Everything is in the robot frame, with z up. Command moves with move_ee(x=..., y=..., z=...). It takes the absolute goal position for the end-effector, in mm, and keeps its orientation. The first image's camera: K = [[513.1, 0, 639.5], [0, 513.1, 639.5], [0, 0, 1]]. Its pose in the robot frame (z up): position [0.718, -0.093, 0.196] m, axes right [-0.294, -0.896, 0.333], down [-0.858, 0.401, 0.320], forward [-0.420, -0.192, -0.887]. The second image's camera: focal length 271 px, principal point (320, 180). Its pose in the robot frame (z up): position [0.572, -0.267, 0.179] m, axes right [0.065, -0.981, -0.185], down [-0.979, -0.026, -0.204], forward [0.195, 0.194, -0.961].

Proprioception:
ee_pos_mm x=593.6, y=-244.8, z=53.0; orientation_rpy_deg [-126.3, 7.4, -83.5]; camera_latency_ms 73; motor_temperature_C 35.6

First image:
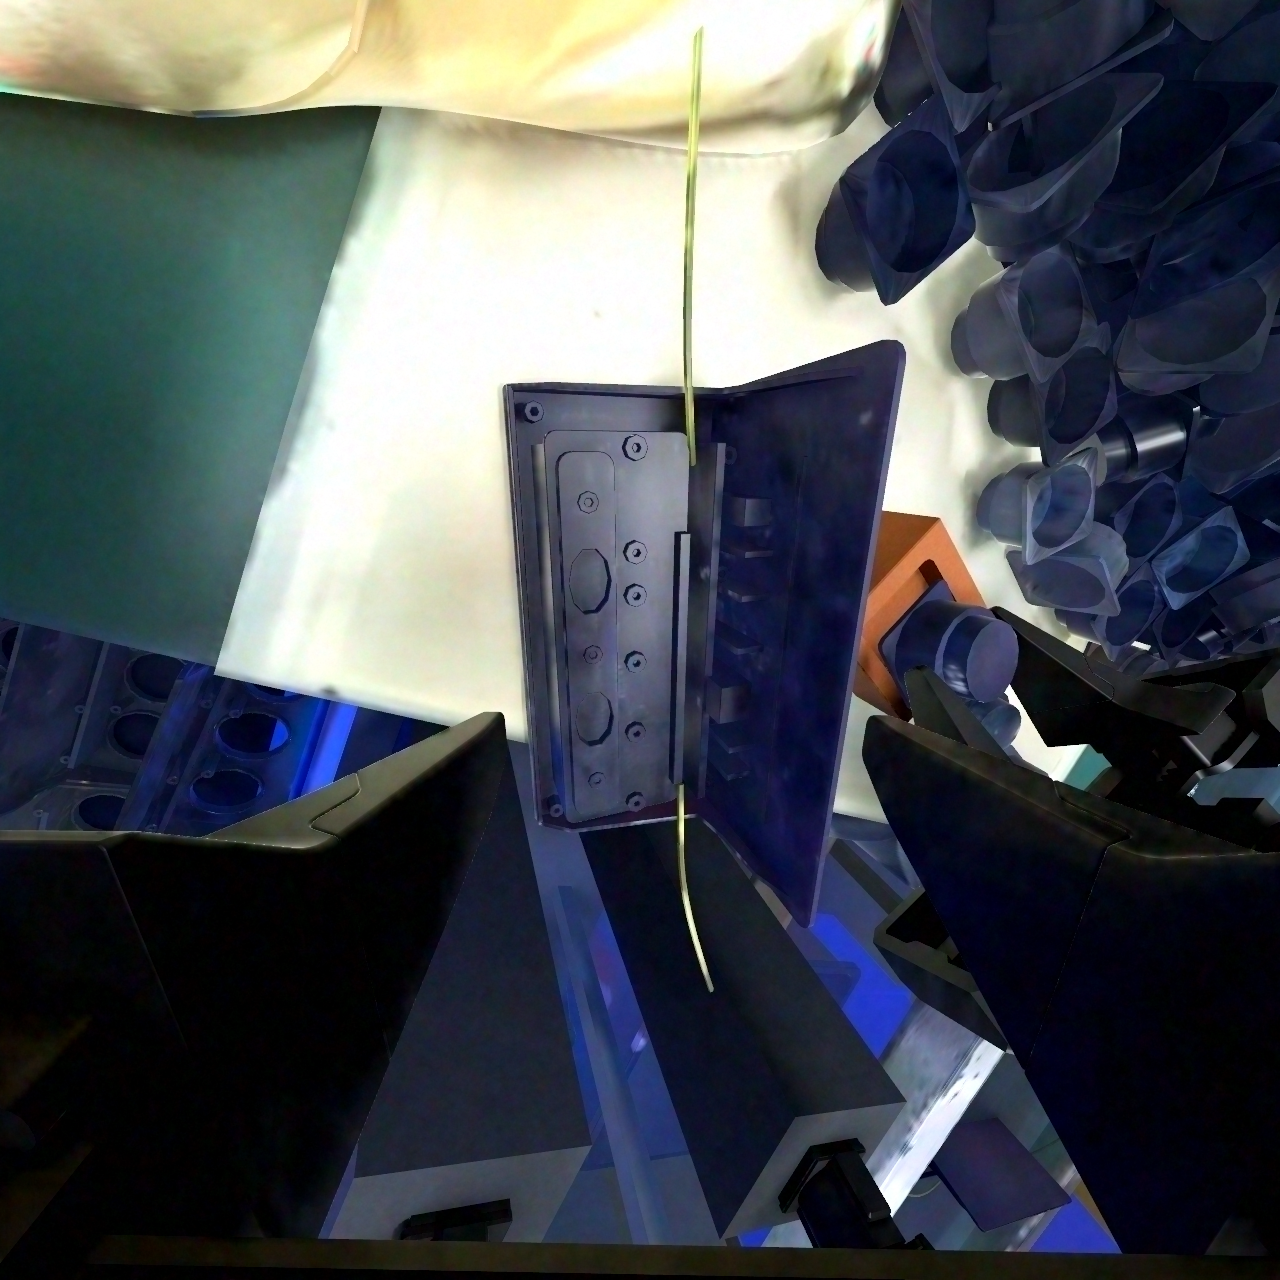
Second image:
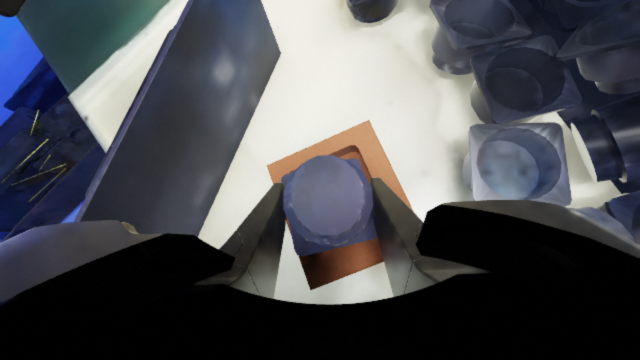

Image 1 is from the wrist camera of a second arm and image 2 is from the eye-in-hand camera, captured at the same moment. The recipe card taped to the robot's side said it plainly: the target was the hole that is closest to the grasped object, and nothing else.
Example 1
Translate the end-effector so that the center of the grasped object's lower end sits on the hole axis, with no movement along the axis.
move_ee(x=600.8, y=-246.6, z=53.0)
